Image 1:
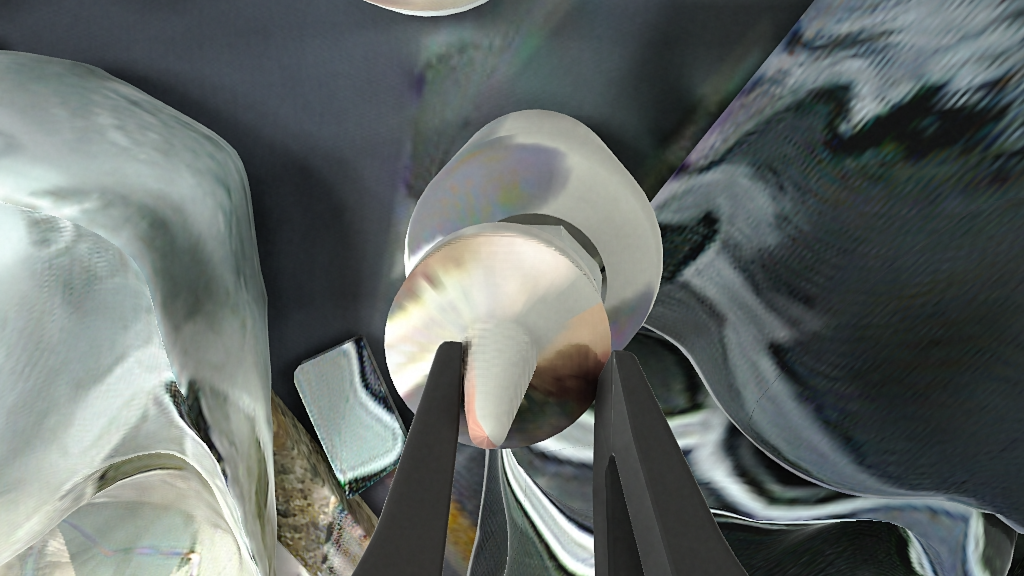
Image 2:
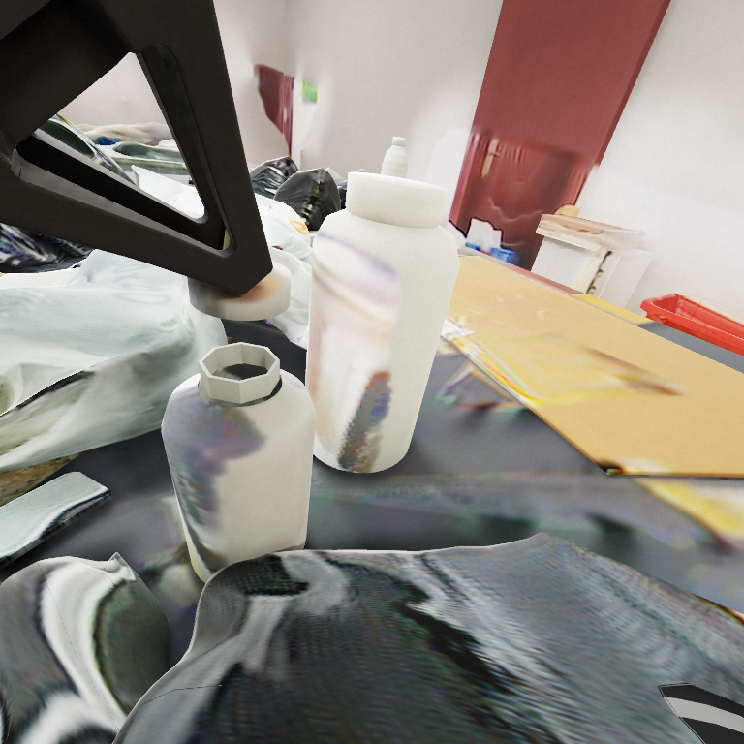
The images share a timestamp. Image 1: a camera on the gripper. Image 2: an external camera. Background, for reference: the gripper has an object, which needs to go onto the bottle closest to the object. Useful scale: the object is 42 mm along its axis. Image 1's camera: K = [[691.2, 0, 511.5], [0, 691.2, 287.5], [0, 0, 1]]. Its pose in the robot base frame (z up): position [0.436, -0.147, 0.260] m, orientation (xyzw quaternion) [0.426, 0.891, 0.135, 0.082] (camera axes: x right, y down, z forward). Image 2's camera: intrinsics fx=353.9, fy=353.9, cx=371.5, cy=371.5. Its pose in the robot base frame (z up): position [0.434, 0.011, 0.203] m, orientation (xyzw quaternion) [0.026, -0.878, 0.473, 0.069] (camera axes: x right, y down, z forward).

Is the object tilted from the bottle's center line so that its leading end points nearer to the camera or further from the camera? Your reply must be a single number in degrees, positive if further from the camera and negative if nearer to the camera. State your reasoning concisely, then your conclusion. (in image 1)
If it were straight, the object would be seen about 21° from end-on
It's seen about 20° from end-on
Its tail end leans 21 - 20 = 1° nearer to the camera, so its leading end points further from the camera
Answer: 1
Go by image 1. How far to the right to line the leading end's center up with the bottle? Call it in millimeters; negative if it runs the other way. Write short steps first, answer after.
Leading end at (500, 321), bottle at (531, 302)
Gap along the axis ≈ 23.4 mm
Pushed straight on, it lands at (505, 282)
Its miss has a component of 27.5 px to the left
Scale that way ≈ 4.67 px/mm
Offset = 27.5 / 4.67 = 5.9 mm
Answer: 5.9
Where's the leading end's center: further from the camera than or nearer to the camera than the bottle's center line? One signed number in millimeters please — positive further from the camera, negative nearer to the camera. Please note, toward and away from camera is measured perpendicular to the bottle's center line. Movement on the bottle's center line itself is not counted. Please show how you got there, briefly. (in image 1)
Image 1: leading end at (500, 321), bottle at (531, 302)
Image 2: leading end at (242, 301), bottle at (240, 360)
Let g be the gap along the axis, d the offset away from image 1's camera, and s the offset to the right in image 1
s ≈ -5.9 mm
In image 1 it looks 3.6 mm out along the axis: 0.33 g + 0.94 d + 0.06 s = 3.6
In image 2 it looks 23.4 mm out along the axis: 0.85 g - 0.16 d - 0.51 s = 23.4
Solving: g = 23.2 mm, d = -4.0 mm
Answer: -4.0
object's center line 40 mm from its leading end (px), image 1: (488, 429)
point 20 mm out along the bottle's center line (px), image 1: (531, 337)
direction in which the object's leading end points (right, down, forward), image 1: [0.02, -0.29, 0.96]
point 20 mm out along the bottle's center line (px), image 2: (237, 316)
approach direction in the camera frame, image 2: [-0.15, 0.83, 0.54]
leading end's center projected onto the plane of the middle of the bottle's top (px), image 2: (244, 351)
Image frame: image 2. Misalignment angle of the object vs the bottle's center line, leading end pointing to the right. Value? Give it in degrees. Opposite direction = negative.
-1
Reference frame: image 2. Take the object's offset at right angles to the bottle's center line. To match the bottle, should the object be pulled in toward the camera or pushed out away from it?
Pulled in
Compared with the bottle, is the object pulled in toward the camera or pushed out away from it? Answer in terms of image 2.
Pushed out
